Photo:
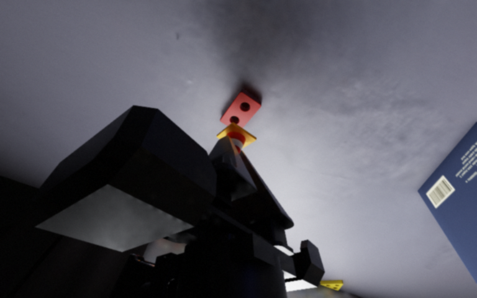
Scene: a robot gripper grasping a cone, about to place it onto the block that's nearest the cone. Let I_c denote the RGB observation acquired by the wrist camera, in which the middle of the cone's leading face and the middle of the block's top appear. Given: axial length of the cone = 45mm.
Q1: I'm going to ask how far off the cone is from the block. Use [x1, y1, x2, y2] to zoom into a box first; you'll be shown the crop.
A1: [180, 70, 280, 170]
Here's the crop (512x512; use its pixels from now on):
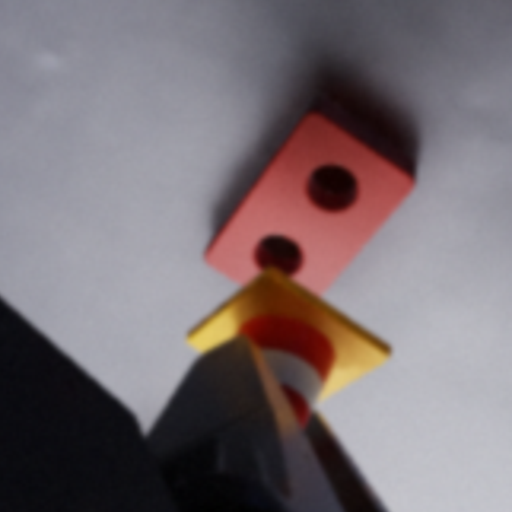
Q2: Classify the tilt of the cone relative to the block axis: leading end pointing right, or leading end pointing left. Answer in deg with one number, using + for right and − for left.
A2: 0
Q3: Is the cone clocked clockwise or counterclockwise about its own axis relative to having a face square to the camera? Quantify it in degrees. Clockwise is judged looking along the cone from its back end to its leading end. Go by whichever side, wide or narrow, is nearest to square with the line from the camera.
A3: 26 deg clockwise
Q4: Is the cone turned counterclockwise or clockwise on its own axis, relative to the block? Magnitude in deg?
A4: 7 deg clockwise
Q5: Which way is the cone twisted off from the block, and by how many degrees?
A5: Clockwise, 7°
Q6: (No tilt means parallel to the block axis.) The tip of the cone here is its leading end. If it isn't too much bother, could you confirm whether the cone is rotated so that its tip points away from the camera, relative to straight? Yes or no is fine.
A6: No
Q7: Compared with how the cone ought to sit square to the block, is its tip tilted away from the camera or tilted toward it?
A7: Toward it
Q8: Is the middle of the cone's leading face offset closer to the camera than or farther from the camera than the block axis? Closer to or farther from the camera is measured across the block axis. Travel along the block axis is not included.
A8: farther
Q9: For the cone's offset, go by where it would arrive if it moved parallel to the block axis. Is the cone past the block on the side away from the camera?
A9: Yes
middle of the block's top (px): [304, 223]
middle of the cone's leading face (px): [288, 339]
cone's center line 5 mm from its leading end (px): [282, 360]
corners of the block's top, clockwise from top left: [308, 106], [419, 181], [301, 323], [200, 261]
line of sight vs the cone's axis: 52 deg
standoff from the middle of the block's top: 29 mm
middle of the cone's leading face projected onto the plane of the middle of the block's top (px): [311, 253]
